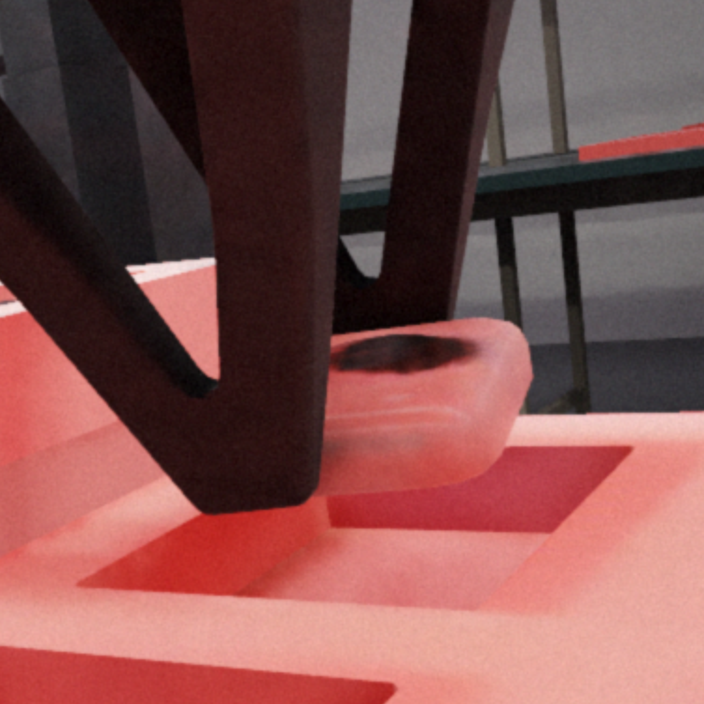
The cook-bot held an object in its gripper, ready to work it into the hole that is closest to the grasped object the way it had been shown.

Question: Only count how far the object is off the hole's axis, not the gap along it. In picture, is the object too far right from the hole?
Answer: Yes
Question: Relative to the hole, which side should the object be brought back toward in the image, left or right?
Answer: Left
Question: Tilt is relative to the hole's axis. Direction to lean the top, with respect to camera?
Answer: Away from the camera.
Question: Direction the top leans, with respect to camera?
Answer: Toward the camera.
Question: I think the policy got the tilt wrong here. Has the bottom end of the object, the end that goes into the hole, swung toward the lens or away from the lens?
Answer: away
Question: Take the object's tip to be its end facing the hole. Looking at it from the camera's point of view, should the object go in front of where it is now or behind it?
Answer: front
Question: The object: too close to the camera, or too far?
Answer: Too far
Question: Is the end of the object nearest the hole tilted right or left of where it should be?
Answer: right
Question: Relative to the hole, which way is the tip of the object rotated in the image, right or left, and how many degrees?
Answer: Right, 3 degrees
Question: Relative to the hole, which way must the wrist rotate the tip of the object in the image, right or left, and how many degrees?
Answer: Left, 3 degrees
